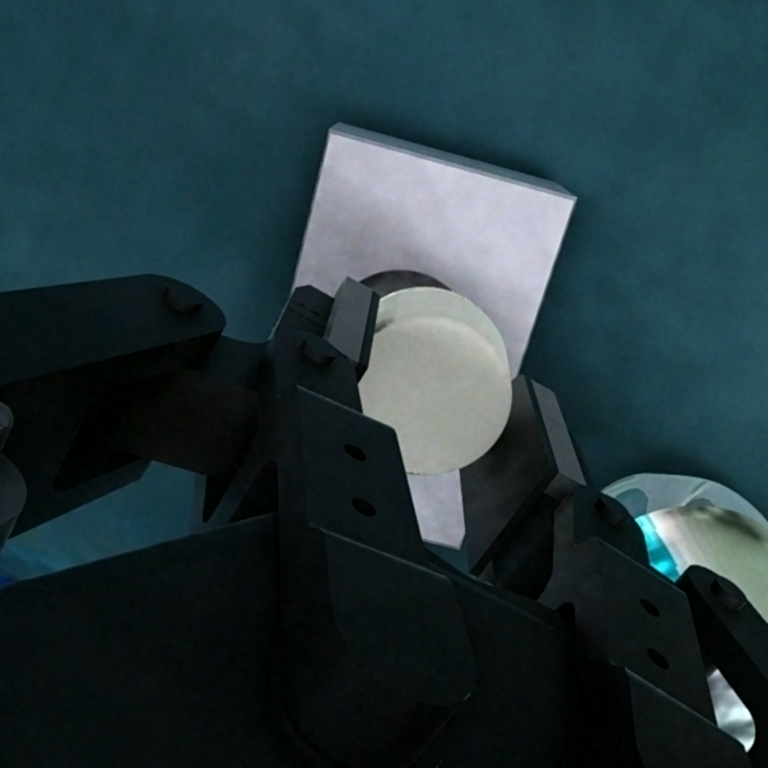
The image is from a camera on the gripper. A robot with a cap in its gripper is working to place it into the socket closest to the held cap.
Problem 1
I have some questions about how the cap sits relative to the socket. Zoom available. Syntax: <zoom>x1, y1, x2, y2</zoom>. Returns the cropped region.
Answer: <zoom>250, 140, 630, 520</zoom>
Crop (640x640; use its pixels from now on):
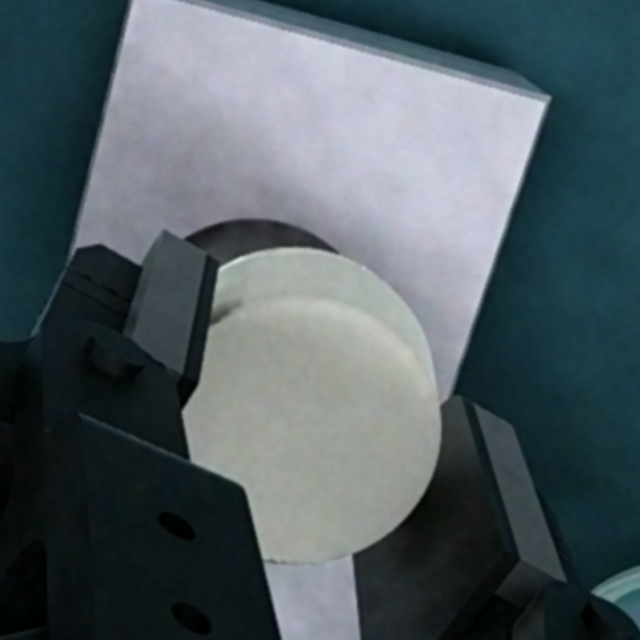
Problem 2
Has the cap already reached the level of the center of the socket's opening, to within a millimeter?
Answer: No
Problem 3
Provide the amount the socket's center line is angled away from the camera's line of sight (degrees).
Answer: 16°
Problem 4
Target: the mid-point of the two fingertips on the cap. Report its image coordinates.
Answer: (288, 422)
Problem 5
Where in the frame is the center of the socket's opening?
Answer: (251, 339)
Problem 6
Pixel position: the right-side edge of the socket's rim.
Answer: (374, 335)
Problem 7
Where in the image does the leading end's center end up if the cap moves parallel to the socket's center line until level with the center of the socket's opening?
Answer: (286, 299)
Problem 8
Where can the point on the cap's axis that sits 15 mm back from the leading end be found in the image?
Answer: (294, 424)
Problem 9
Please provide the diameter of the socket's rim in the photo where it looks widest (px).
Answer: 245 px
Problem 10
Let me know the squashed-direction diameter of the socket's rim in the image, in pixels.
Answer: 234 px
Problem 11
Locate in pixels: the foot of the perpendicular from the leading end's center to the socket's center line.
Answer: (251, 420)
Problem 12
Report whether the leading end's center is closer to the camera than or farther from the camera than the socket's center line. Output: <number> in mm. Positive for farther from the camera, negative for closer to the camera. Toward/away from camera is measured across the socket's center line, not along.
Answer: -5.4
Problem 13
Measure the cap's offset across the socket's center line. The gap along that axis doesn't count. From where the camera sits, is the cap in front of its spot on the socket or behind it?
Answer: in front
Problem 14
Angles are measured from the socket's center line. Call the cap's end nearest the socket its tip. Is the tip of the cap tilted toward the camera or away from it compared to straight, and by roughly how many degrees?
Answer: Toward the camera, 3°
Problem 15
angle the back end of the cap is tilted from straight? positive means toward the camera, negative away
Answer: -3°
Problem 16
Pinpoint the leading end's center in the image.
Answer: (292, 373)
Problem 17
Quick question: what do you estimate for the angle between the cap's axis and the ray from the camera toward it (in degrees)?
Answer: 21°
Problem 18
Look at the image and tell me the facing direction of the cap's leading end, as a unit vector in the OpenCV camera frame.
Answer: [0.03, -0.38, 0.93]
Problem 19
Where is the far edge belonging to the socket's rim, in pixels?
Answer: (255, 453)
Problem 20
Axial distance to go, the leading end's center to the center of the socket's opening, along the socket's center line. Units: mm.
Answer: 33.1 mm
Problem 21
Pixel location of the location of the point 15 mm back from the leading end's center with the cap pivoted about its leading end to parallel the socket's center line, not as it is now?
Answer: (295, 417)
